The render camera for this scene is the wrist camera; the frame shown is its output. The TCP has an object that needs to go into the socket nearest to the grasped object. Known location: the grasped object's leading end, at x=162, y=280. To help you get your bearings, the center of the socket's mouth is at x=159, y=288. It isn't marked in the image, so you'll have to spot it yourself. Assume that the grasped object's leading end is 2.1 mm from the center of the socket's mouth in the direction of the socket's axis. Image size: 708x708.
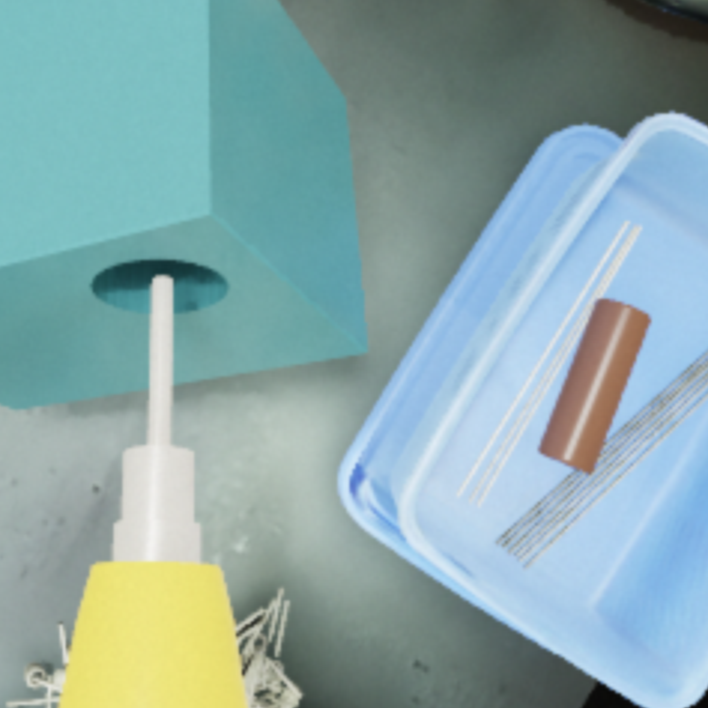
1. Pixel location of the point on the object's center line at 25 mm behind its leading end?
x=159, y=460
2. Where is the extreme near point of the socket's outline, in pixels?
x=160, y=259
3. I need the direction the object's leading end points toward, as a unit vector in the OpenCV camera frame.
[0.01, -0.91, 0.41]
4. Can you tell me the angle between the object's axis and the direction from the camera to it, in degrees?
69
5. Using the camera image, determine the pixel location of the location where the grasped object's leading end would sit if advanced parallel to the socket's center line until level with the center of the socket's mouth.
x=162, y=266
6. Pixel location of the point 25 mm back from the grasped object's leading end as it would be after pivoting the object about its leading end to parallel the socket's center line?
x=160, y=458
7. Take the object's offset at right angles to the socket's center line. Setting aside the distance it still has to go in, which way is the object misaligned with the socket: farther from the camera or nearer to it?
Nearer
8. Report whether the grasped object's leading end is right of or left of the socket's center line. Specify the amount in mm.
0.4 mm right
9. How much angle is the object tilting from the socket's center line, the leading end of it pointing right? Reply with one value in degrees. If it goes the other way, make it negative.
0
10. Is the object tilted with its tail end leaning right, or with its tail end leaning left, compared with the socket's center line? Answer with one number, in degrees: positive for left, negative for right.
0
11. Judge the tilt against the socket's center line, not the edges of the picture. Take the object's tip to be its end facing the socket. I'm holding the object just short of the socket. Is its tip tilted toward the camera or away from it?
Toward the camera.
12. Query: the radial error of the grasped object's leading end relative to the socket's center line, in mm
7.9
